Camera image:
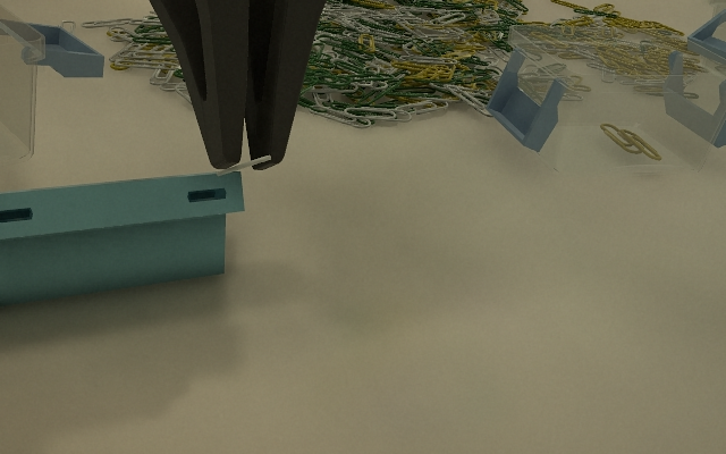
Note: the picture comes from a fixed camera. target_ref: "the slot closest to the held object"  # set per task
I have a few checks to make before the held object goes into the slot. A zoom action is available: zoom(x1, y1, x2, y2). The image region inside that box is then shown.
zoom(160, 110, 300, 250)
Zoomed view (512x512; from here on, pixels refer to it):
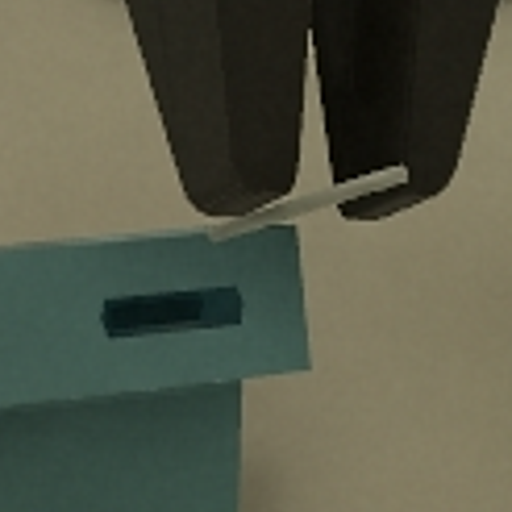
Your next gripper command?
Tilt the held object's back end 5° toward the bottom of the picture, pivoting on its leading end. Turn it 12° clockwise, as seen from its back end. Move the held object 4.9 mm to the left and 5.9 mm toward the bottom of the picture. Then slide it straight in.
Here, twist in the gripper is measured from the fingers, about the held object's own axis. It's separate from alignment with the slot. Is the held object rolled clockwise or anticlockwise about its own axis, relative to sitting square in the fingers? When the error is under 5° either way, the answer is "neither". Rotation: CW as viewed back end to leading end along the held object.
anticlockwise
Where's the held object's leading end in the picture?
(248, 224)
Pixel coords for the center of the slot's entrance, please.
(173, 312)
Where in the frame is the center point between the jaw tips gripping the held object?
(319, 206)
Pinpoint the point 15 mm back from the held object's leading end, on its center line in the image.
(311, 203)
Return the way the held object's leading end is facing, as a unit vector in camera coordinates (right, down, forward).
[-0.41, 0.03, 0.91]
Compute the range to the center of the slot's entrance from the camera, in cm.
20.7 cm
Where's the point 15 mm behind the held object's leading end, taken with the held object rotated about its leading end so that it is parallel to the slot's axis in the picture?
(312, 224)
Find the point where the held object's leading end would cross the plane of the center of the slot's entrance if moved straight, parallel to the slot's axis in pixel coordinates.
(243, 224)
